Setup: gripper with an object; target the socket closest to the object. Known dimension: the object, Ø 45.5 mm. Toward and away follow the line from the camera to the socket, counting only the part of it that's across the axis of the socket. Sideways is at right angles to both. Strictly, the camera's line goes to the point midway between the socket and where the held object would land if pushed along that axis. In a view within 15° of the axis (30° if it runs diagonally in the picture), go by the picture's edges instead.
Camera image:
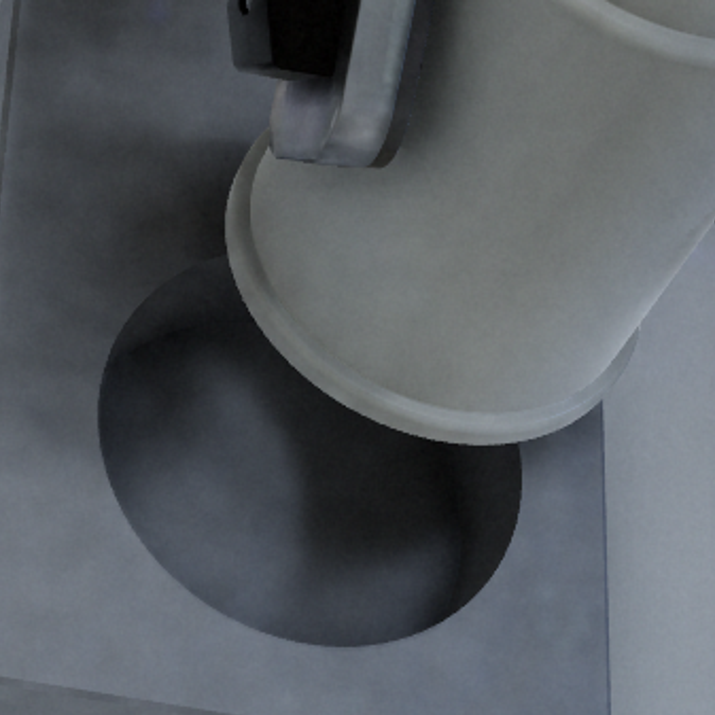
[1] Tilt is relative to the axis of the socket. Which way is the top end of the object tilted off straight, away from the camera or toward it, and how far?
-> Away from the camera, 6.0 degrees
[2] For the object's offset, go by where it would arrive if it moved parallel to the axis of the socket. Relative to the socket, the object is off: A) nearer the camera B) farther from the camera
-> B
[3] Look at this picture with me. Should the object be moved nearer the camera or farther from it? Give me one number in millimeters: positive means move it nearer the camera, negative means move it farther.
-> +17.2 mm
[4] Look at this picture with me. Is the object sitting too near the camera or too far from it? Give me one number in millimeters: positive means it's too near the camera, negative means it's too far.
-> -17.2 mm
